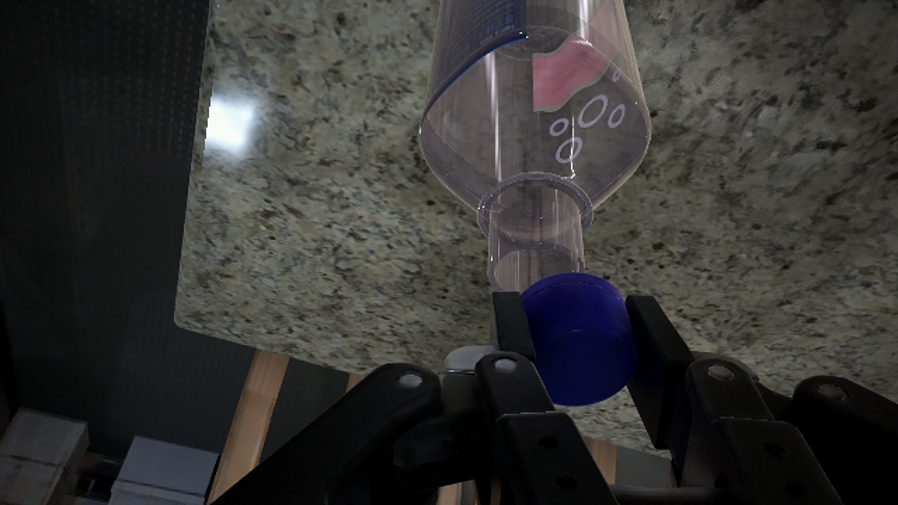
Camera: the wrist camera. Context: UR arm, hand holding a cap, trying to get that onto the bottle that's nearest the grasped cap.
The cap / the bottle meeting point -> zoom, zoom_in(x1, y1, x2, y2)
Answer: zoom_in(410, 130, 670, 390)
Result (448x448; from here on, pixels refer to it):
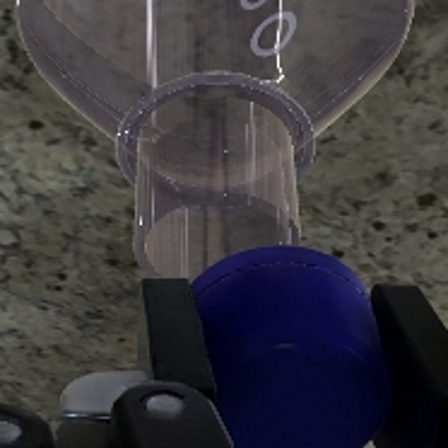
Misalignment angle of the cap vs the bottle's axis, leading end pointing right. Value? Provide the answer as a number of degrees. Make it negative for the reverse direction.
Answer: -5
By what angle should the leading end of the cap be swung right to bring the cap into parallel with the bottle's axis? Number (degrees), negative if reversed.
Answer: 5
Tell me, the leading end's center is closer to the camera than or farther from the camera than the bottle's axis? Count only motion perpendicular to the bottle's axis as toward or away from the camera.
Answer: Farther
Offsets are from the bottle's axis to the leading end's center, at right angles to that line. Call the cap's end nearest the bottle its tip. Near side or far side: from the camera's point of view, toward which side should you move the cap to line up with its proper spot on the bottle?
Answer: Near side
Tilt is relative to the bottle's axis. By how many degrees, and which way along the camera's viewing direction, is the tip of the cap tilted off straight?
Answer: 12° away from the camera
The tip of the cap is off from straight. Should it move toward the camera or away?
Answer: toward
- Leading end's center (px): [271, 321]
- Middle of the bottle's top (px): [216, 248]
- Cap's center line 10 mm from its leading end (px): [280, 367]
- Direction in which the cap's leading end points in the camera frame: [0.02, -0.59, 0.81]
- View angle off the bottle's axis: 50°
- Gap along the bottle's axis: 6.4 mm
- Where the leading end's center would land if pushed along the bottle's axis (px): [269, 288]
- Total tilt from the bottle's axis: 13°
